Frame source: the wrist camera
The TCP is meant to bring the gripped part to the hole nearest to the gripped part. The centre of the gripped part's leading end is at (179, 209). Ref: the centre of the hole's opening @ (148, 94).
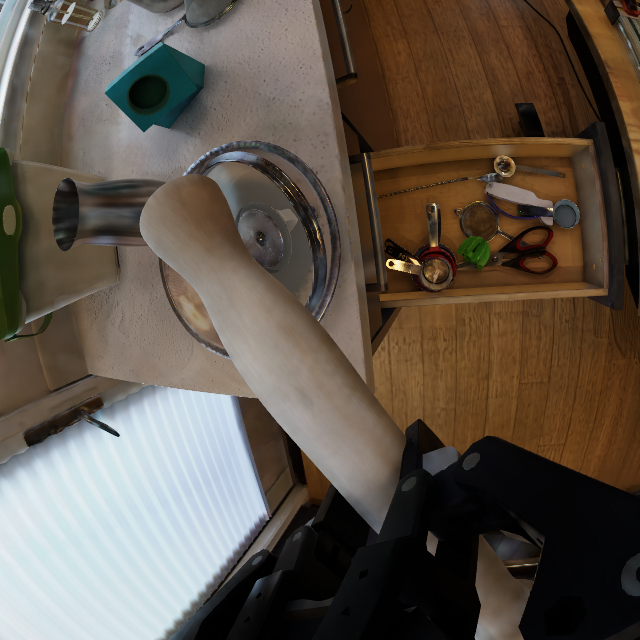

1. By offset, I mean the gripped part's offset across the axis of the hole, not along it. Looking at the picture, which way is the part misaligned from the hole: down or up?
Down
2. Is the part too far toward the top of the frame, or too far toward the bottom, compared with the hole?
Too far toward the bottom
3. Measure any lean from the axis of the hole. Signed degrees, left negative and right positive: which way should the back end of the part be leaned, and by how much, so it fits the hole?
-11°
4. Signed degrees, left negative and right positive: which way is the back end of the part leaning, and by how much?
+11°
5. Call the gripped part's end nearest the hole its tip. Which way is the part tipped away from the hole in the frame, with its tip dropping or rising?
rising
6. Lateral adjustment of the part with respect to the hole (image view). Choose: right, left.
Left
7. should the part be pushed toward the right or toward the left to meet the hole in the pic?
toward the left
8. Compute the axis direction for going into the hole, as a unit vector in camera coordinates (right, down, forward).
[-0.46, -0.77, 0.45]
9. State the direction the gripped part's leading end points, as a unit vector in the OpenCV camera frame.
[-0.62, -0.76, 0.21]
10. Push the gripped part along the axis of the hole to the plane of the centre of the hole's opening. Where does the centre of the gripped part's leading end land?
(150, 95)
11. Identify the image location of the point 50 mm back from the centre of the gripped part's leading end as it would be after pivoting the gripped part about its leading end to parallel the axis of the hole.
(201, 278)
